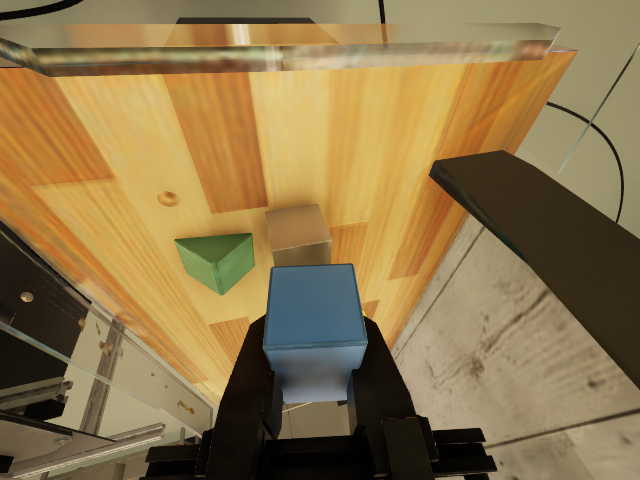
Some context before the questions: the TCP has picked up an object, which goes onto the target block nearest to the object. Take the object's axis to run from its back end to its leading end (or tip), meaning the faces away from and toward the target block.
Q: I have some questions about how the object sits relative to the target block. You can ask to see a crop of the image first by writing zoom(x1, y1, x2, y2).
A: zoom(150, 180, 410, 440)
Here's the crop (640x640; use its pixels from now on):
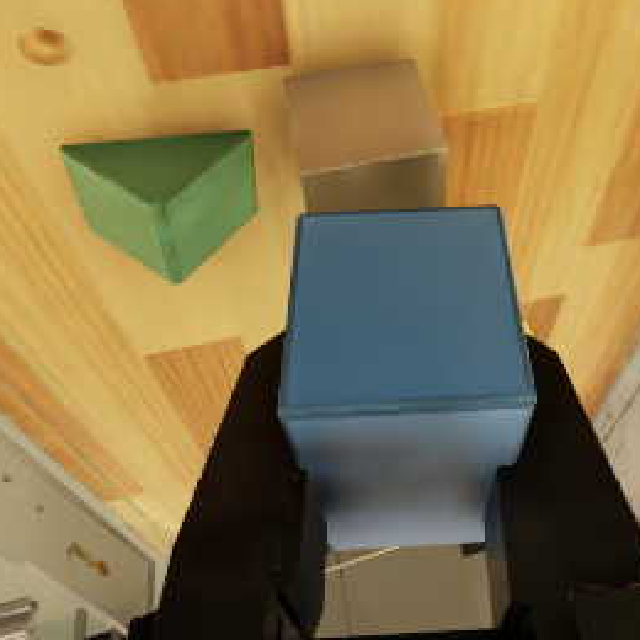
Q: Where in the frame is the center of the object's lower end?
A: (403, 314)
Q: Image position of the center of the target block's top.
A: (378, 210)
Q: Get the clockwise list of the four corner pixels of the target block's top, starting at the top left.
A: (296, 175), (452, 147), (445, 238), (313, 265)
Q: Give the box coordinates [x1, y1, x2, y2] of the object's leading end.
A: [296, 200, 502, 392]
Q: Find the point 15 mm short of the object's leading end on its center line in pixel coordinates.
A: (406, 400)
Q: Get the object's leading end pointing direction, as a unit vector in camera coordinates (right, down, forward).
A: [-0.05, -0.72, 0.69]
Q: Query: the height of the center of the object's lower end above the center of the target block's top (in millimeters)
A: 26.7
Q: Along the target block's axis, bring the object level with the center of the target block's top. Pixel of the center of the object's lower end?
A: (372, 198)
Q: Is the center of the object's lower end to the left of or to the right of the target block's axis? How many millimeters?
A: 0.6 mm left
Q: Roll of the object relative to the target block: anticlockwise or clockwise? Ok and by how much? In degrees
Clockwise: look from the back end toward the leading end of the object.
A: 0.5 degrees anticlockwise
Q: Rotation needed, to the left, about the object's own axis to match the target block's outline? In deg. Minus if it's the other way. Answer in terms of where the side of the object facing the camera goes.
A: -0.5
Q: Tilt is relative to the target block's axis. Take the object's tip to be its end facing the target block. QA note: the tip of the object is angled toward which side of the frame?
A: Right
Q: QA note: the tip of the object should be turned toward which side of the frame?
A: Left
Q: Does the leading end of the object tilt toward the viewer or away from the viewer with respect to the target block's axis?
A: away
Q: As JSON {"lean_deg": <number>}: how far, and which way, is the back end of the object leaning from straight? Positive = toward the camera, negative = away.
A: {"lean_deg": 2.1}
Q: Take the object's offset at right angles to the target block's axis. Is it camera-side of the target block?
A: Yes.
